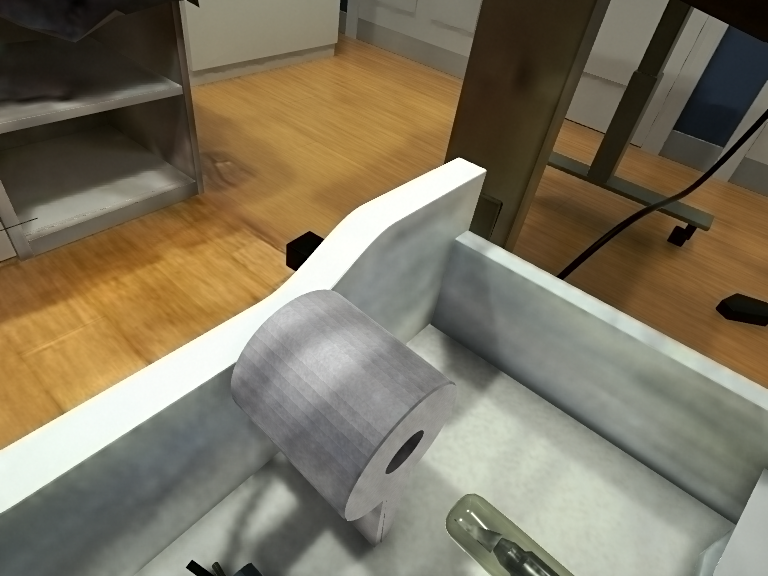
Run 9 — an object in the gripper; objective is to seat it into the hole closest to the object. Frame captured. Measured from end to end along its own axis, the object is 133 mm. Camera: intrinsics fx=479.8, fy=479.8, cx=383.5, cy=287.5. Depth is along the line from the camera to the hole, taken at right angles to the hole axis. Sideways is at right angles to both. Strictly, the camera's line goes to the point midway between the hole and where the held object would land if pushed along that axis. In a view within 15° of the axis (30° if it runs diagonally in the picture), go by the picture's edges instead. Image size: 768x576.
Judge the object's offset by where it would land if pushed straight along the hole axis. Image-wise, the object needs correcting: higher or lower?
Higher
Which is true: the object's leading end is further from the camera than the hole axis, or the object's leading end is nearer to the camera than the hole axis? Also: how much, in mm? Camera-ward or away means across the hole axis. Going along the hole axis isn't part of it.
4.7 mm nearer
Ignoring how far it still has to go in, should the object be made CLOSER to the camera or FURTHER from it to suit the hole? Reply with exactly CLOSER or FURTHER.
FURTHER
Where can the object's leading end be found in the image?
(454, 505)
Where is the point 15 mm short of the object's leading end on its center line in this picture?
(505, 551)
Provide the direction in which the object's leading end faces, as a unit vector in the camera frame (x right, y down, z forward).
[-0.72, -0.51, 0.46]
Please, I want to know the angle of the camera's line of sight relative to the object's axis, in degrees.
83
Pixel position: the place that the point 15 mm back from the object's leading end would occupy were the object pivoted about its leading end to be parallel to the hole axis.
(505, 551)
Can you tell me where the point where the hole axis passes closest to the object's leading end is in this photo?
(459, 501)
